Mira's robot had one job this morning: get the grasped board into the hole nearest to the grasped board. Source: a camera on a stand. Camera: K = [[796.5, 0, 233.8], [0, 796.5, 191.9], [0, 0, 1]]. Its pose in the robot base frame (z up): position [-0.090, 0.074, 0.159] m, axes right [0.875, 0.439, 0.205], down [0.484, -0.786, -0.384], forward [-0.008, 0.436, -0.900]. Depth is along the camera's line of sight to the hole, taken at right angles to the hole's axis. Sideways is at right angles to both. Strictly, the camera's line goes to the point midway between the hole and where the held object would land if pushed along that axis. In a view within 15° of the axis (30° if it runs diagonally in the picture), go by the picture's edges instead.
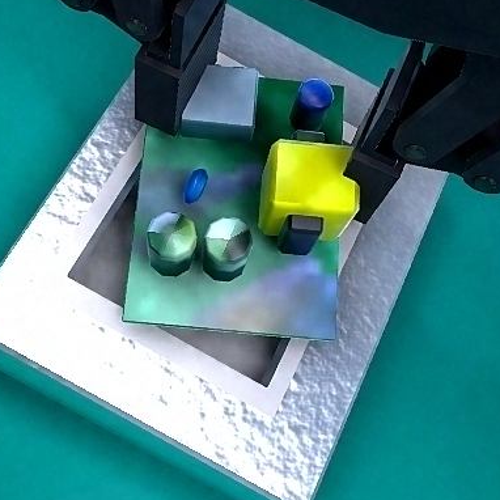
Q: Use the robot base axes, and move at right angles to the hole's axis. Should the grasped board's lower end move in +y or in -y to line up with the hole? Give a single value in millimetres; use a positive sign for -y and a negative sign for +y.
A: 0.0
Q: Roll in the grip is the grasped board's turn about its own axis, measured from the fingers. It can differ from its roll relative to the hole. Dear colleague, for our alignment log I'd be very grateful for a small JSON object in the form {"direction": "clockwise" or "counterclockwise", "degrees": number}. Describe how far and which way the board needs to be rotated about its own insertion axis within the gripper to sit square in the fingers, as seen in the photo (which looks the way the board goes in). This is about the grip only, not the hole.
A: {"direction": "clockwise", "degrees": 20.2}
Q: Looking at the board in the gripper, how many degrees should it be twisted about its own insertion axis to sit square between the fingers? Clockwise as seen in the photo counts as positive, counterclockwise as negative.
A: 20.2°
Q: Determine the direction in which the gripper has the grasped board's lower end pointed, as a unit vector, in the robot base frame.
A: [0.08, 0.12, -0.99]
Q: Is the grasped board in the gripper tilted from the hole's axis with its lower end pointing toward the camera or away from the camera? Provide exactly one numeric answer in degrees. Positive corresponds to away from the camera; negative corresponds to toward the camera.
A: 6.7
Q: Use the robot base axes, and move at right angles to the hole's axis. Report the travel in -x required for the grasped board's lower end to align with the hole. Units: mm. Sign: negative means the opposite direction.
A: -0.2
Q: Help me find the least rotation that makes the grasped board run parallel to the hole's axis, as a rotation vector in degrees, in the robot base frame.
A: [-7, 5, 0]
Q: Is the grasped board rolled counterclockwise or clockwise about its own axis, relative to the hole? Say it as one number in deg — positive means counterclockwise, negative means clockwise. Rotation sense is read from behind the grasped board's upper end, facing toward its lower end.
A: 22.8
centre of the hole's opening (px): (232, 212)
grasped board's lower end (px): (239, 198)
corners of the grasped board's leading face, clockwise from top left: (153, 68), (343, 88), (334, 342), (122, 322)
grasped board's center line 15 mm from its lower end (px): (247, 168)
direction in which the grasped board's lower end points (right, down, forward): [-0.08, 0.33, 0.94]
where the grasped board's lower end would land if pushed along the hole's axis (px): (231, 212)
